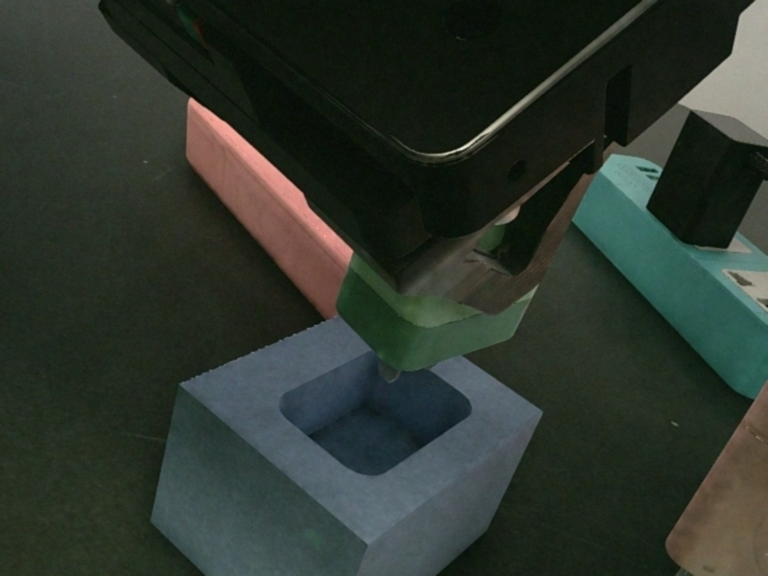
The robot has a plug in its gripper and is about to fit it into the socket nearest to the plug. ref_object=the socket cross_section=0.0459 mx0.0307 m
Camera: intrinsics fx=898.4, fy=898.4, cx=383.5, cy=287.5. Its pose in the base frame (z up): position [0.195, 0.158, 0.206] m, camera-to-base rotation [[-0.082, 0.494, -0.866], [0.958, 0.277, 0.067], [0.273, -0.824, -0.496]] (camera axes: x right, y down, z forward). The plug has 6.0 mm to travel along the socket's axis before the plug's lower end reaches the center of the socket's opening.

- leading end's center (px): (404, 371)
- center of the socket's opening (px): (379, 405)
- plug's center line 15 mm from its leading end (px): (424, 323)
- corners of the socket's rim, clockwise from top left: (266, 402), (389, 341), (482, 407), (367, 484)
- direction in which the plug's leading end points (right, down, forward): [-0.30, 0.79, 0.54]
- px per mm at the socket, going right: 4.2
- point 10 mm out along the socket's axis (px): (391, 372)
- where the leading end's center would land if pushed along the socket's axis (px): (397, 390)
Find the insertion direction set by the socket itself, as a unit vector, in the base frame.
[0.00, 0.00, -1.00]
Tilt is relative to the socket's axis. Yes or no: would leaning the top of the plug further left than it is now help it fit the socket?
yes
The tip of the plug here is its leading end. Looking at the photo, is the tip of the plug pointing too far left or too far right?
It's pointing too far left.
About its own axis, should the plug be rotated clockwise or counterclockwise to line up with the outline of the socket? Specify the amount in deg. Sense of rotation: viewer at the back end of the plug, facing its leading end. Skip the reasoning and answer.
10 deg counterclockwise
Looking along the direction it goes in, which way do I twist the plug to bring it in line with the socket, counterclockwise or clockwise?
Twist it 10° counterclockwise.
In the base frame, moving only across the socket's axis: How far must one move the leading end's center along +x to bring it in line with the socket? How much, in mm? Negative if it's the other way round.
7
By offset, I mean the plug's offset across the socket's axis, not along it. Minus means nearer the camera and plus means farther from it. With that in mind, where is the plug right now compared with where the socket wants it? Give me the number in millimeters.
+8 mm
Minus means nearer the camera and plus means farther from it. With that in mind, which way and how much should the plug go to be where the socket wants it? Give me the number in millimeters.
-8 mm
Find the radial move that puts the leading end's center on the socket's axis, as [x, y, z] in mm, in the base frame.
[7.5, -3.8, 0.0]
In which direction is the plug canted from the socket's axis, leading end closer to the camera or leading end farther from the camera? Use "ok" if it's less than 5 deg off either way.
ok
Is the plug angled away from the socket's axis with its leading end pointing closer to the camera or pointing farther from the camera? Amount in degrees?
3 deg farther
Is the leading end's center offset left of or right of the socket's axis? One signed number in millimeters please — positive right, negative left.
3
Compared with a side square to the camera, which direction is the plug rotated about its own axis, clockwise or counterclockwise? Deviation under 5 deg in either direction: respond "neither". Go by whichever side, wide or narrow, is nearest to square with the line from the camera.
clockwise
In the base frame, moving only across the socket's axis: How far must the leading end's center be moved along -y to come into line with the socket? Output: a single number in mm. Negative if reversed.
4
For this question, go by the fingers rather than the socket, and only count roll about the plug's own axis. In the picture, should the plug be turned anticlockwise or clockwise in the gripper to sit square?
anticlockwise
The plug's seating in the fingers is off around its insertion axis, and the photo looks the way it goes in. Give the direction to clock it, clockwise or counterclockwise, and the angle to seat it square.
counterclockwise, 2°
